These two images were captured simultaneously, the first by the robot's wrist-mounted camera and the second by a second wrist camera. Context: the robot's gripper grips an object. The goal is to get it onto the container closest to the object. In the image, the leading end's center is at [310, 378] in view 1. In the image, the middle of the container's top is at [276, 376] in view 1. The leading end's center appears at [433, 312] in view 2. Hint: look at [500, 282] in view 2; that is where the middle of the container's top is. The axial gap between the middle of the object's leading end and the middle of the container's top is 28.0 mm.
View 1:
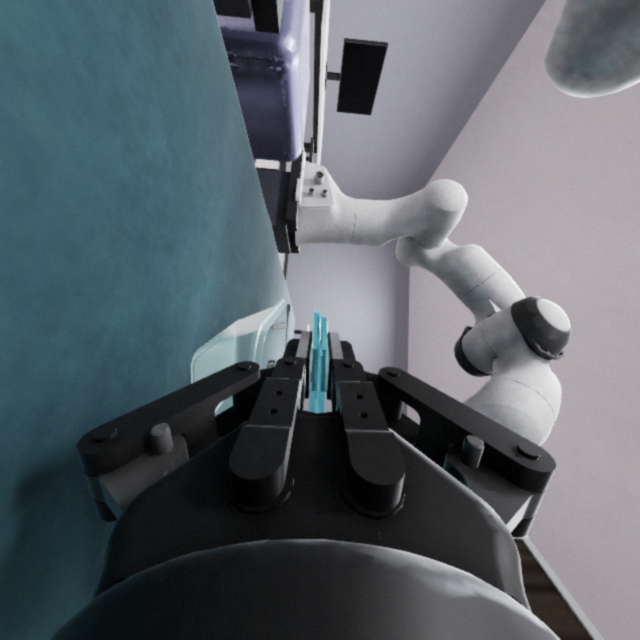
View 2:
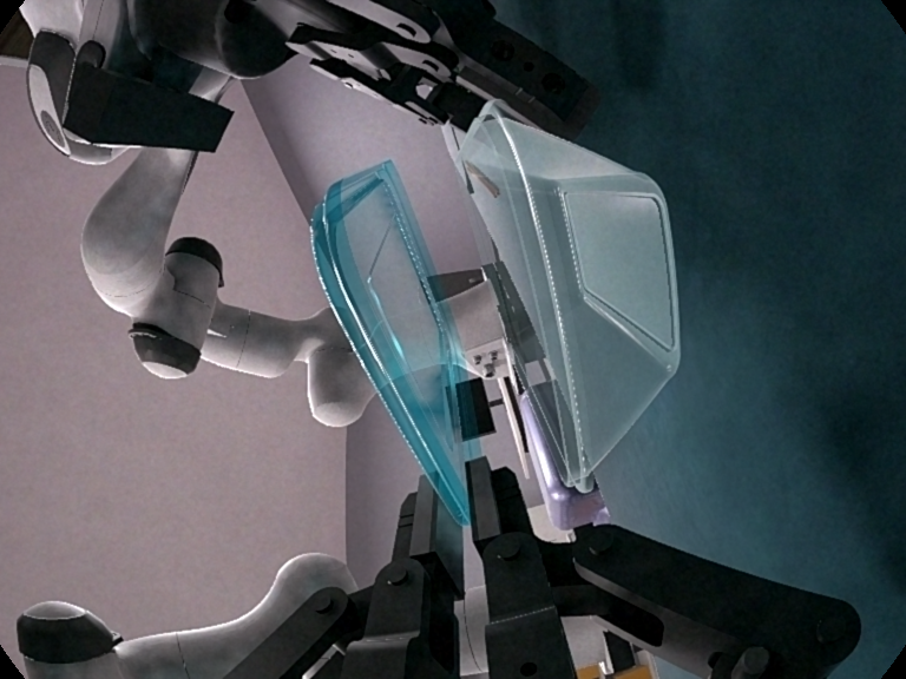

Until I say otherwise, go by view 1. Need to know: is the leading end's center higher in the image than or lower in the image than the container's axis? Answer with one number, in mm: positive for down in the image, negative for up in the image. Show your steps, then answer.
Leading end at [310, 378], container at [276, 376]
Gap along the axis ≈ 28.0 mm
Pushed straight on, it lands at [275, 375]
Its miss has a component of 0.9 px up in the image
Scale that way ≈ 1.25 px/mm
Offset = 0.9 / 1.25 = 0.7 mm
Final answer: -0.7

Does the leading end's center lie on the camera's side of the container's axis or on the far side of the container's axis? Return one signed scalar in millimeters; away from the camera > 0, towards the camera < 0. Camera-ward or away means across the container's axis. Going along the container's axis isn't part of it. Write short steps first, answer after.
View 1: leading end at [310, 378], container at [276, 376]
View 2: leading end at [433, 312], container at [500, 282]
Let g be the gap along the axis, d the offset away from view 1's camera, and s the offset downward in view 1
s ≈ -0.7 mm
In view 1 it looks 27.2 mm out along the axis: 0.99 g + 0.12 d = 27.2
In view 2 it looks 3.8 mm across the axis (down is positive): -0.65 d - 0.76 s = 3.8
Solving: g = 28.1 mm, d = -5.0 mm
Final answer: -5.0

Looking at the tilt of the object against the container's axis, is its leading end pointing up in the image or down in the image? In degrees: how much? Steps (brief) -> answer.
Leading end at [310, 378]
10 mm back along its center line: [322, 378]
If it were straight, that would be at [322, 379]
The difference has a component of 0.5 px up in the image
At about 1.25 px/mm, that's 0.5 / 1.25 = 0.4 mm
Its back end leans asin(0.4 / 10) = 2° that way, so its leading end points down in the image
Final answer: 2 degrees down

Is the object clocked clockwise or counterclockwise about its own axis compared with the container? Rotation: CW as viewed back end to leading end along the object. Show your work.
Across its leading end, its midline runs from [307, 448] to [312, 305]
Matched to the container, that would run from [307, 442] to [312, 306]
So it's rolled about 8° clockwise
Final answer: Clockwise
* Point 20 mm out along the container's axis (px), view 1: [300, 378]
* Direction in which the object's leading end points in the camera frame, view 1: [-1.00, -0.04, -0.03]
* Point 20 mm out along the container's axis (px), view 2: [451, 296]
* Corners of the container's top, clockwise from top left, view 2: [482, 98], [575, 512], [503, 341], [453, 162]
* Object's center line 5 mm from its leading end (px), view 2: [421, 316]
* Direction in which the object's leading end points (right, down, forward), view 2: [0.95, -0.31, -0.10]
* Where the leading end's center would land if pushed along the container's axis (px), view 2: [503, 291]
